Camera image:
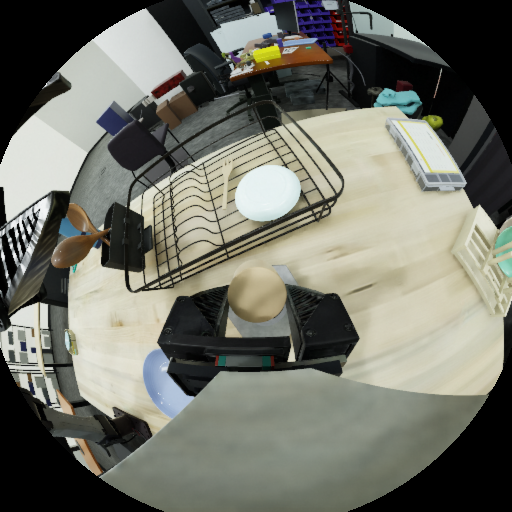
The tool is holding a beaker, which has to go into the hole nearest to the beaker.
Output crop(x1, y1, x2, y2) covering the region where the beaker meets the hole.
crop(170, 190, 320, 340)
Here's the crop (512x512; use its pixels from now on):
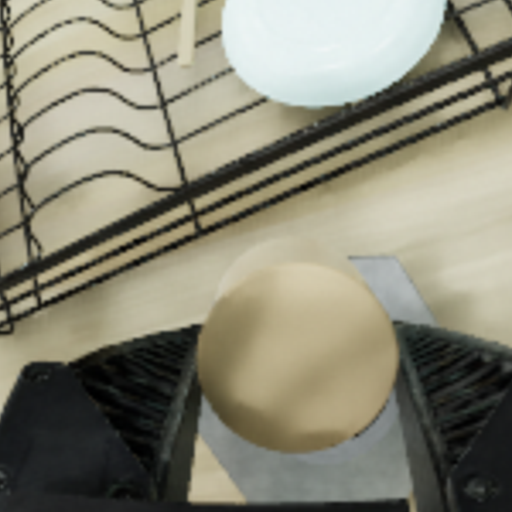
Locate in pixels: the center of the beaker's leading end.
x=292, y=314
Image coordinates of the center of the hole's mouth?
x=325, y=391
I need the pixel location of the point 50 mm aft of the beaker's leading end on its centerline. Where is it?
x=297, y=356
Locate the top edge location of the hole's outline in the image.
x=326, y=314
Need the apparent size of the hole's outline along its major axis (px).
155 px
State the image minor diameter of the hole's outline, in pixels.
148 px
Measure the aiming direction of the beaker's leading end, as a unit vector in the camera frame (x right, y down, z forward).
[-0.03, -0.11, 0.99]
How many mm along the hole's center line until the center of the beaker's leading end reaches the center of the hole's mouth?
Can't tell exactly when looking along the axis: roughly 0 to 23 mm. A side view would settle it.
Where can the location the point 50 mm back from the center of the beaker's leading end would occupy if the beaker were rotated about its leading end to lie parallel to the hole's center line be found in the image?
x=295, y=331
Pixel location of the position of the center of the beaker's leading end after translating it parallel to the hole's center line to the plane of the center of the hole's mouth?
x=292, y=310
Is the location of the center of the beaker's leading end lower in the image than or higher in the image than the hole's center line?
Higher
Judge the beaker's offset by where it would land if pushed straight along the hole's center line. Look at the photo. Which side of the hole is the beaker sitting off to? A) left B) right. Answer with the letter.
A
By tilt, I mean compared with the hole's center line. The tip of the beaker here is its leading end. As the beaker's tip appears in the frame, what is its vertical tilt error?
Tip tilted up
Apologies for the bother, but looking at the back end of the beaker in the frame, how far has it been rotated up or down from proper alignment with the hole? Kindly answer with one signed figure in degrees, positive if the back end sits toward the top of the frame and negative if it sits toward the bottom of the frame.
-8°
